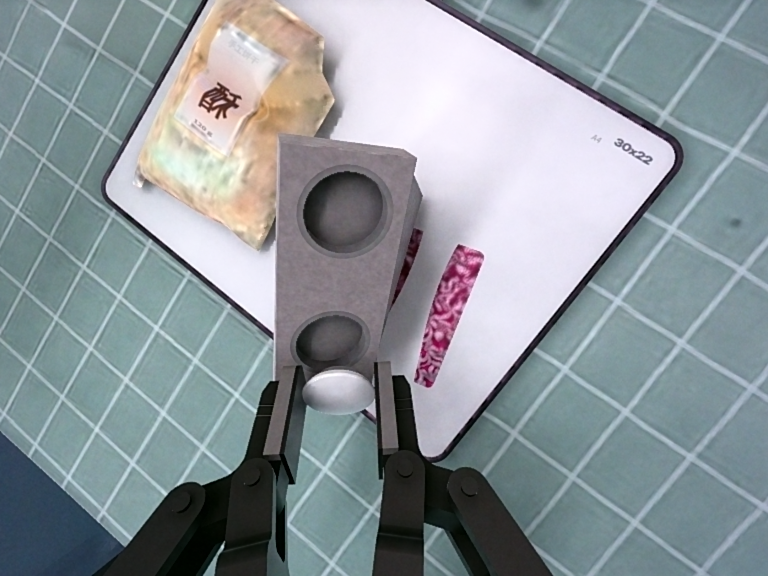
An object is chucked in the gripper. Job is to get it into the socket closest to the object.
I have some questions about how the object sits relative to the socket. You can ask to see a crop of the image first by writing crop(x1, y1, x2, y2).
crop(240, 270, 390, 420)
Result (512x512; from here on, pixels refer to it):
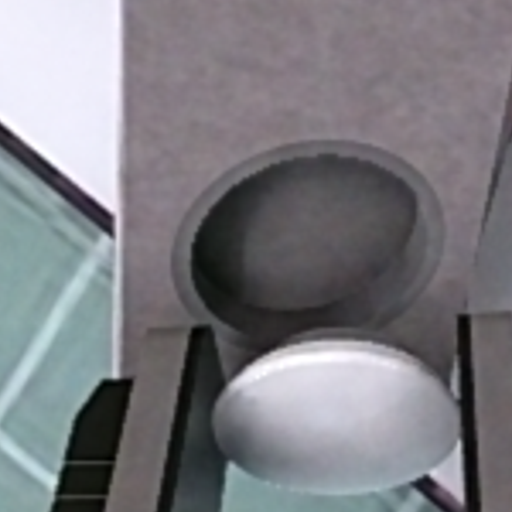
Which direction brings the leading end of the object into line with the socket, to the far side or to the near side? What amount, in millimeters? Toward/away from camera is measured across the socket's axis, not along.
Near side, 9 mm
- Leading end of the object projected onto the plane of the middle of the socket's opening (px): (323, 301)
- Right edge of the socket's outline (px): (427, 223)
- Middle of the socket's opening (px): (312, 252)
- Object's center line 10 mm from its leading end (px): (337, 448)
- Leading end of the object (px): (340, 374)
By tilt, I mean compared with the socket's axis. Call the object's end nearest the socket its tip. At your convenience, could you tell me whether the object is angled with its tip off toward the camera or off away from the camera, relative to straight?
Toward
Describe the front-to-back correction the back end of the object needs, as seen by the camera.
Leaning toward the camera
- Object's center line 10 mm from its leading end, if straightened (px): (355, 437)
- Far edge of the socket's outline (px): (332, 336)
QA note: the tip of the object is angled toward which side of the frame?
Right
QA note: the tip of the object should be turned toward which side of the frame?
Left
